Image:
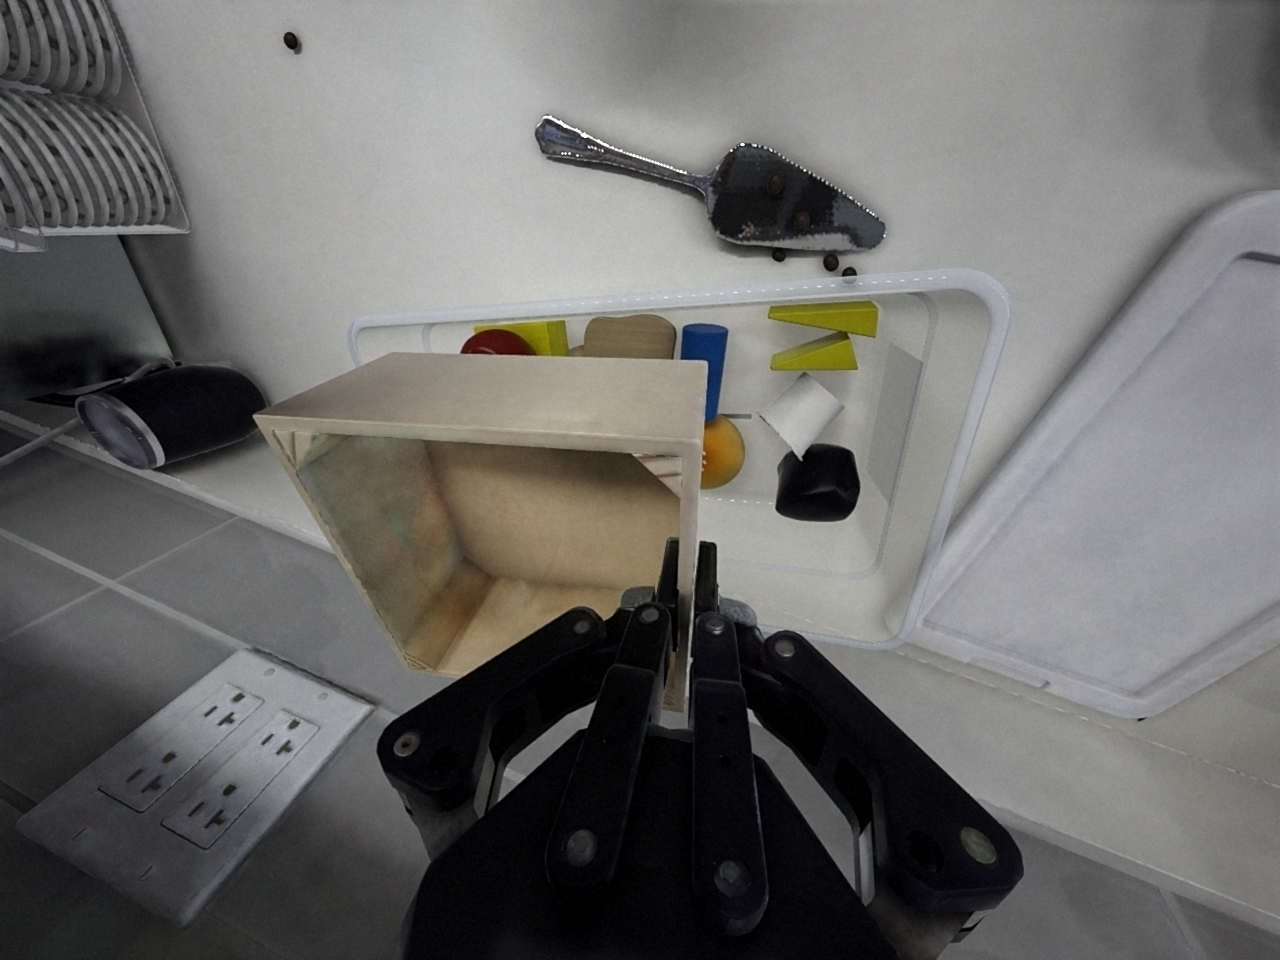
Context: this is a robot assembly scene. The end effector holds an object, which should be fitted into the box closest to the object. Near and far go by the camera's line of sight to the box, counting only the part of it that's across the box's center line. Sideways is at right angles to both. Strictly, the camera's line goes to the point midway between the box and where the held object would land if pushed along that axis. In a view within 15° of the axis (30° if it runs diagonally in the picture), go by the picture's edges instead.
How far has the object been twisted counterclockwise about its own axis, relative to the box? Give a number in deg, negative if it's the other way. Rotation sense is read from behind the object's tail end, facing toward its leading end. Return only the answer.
-5
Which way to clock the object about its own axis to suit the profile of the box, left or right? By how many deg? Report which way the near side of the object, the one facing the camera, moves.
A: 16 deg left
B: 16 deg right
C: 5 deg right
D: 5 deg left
D
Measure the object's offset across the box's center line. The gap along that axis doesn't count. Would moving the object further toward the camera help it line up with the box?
No
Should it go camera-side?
No.
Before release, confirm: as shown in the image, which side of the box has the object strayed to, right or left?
Left
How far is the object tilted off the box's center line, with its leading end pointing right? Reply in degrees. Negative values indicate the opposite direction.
-9
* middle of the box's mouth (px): (618,485)
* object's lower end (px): (562,491)
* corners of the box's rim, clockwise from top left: (347,328), (1004,285), (896,647), (450,572)
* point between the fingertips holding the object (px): (688,559)
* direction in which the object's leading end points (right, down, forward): [0.16, -0.56, 0.81]
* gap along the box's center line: 44 mm
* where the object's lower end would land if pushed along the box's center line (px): (597,451)
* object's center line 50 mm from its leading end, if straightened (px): (503,558)
